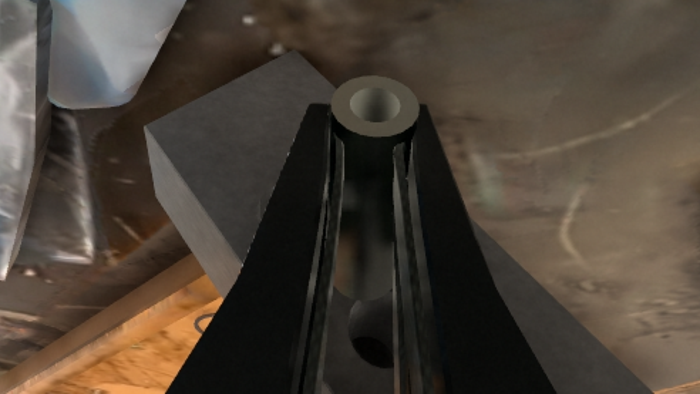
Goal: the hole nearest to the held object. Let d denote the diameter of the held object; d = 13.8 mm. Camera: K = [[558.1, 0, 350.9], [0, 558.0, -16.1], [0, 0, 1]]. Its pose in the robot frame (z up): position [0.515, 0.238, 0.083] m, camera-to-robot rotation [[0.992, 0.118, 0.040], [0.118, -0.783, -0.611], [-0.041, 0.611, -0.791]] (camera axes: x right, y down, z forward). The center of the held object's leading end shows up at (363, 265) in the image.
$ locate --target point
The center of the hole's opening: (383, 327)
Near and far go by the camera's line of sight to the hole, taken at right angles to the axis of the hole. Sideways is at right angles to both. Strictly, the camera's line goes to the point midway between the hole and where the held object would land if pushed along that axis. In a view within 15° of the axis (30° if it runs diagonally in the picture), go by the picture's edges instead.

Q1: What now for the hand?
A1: Swing the held object's tail end 7 degrees right and 5 degrees towards the camera, pivoting on its leading end. Move the held object 7 mm right and 3 mm towards the camera. Then guide it straight in.
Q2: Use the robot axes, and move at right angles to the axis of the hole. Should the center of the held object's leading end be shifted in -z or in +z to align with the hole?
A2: +z
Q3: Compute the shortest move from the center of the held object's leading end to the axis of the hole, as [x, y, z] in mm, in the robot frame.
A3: [6.2, 0.0, 5.1]
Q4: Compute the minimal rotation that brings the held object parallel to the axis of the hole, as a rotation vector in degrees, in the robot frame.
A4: [7, 0, -5]
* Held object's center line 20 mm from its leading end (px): (368, 197)
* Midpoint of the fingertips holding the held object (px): (371, 133)
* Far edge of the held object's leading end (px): (374, 236)
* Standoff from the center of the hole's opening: 14 mm
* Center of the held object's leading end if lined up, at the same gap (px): (394, 296)
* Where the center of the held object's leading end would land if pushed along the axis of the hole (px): (354, 298)
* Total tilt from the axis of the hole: 9 degrees
